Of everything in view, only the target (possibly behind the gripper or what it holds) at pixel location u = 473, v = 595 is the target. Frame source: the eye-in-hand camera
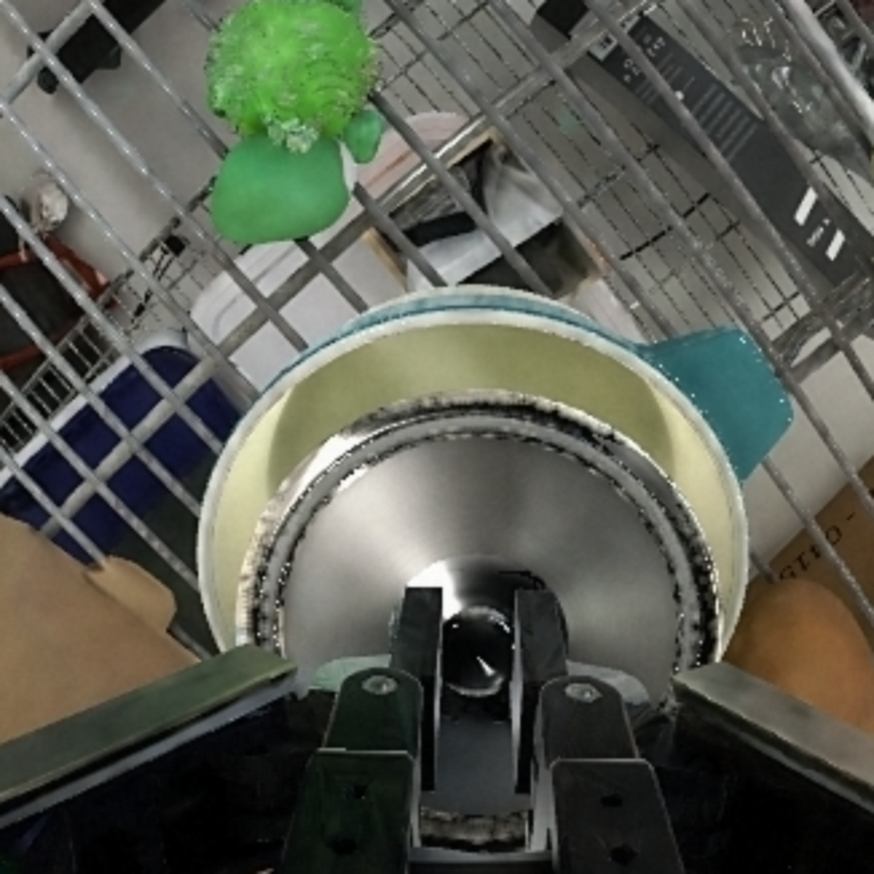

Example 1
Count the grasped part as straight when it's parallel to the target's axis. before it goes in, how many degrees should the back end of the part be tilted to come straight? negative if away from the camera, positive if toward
-19°

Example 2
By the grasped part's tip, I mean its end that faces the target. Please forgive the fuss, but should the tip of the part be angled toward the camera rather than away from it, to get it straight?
Yes

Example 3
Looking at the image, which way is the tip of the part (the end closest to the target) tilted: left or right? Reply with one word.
right

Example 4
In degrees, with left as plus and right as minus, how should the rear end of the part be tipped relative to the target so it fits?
-2°
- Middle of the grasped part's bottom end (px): (478, 636)
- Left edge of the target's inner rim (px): (208, 597)
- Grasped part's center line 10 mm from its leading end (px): (477, 649)
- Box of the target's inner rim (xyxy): [205, 323, 738, 789]
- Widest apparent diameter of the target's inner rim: 533 px
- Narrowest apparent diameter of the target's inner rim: 464 px
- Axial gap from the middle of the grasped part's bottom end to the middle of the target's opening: 16.2 mm
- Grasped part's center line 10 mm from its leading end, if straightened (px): (479, 665)
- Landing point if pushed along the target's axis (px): (476, 595)
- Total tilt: 19°
